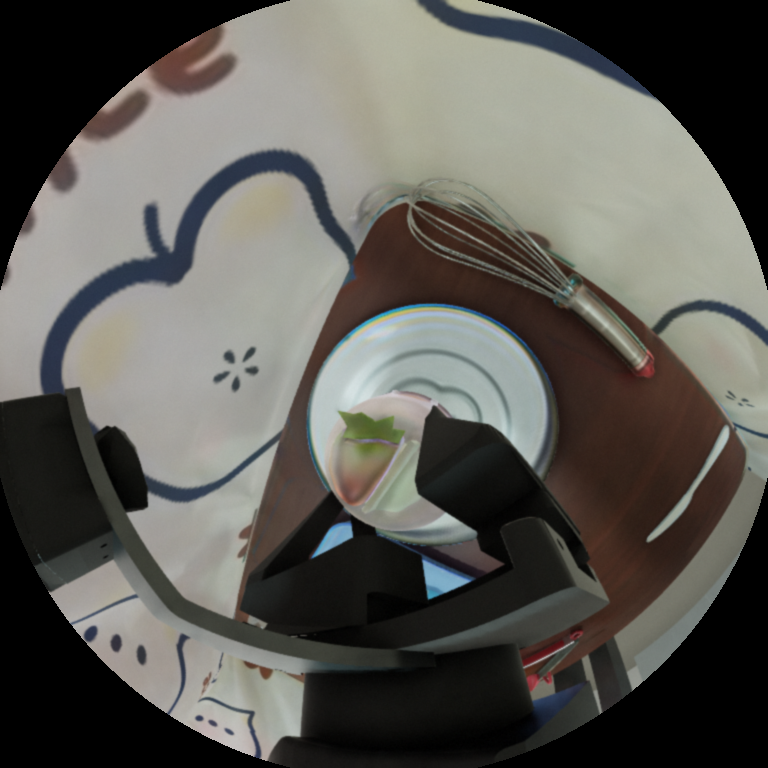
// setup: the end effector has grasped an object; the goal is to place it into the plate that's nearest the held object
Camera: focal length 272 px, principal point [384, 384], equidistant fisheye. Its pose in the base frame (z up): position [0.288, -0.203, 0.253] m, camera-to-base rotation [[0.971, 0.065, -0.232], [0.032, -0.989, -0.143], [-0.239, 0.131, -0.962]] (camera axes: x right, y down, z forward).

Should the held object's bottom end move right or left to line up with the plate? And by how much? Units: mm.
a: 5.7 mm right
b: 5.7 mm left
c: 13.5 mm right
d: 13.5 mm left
c

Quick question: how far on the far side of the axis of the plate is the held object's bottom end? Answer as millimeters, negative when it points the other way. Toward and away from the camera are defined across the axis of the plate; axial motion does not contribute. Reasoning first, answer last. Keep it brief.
Leading end at [403, 449], plate at [428, 442]
Gap along the axis ≈ 52.1 mm
Pushed straight in, it lands at [415, 424]
Its miss has a component of 13.4 px toward the camera
Scale that way ≈ 1.27 px/mm
Offset = 13.4 / 1.27 = 10.6 mm
So: -10.6

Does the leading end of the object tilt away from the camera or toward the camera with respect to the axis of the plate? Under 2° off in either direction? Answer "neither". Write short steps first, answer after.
Leading end at [403, 449]
30 mm back along its center line: [389, 470]
If it were straight, that would be at [392, 473]
The difference has a component of 1.3 px toward the camera
At about 1.9 px/mm, that's 1.3 / 1.9 = 0.7 mm
Its tail end leans asin(0.7 / 30) = 1° that way, so its leading end points away from the camera
So: neither

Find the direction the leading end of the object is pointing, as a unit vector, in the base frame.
[0.04, -0.03, -1.00]

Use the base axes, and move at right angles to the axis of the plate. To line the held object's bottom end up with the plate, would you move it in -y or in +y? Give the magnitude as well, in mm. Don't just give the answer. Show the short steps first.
Move right ≈ 13.5 mm, along [0.97, -0.25, 0.00]
Move away from the camera ≈ 10.5 mm, along [-0.25, -0.97, 0.00]
y: 13.5 × -0.25 + 10.5 × -0.97 = -13.6 mm
So: -y, 13.6 mm

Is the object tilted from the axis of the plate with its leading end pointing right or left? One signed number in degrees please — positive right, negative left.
+3

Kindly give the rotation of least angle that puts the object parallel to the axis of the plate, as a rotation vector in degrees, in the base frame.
[2, 2, 0]

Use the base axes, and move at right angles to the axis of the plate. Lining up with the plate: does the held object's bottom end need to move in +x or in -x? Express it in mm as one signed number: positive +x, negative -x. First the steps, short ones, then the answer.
Move right ≈ 13.5 mm, along [0.97, -0.25, 0.00]
Move away from the camera ≈ 10.5 mm, along [-0.25, -0.97, 0.00]
x: 13.5 × 0.97 + 10.5 × -0.25 = 10.5 mm
So: +10.5

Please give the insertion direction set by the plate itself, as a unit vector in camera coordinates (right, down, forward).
[0.24, -0.13, 0.96]

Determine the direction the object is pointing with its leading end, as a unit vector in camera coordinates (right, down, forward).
[0.28, -0.09, 0.96]

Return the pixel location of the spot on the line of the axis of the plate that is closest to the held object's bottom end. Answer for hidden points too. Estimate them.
[420, 473]
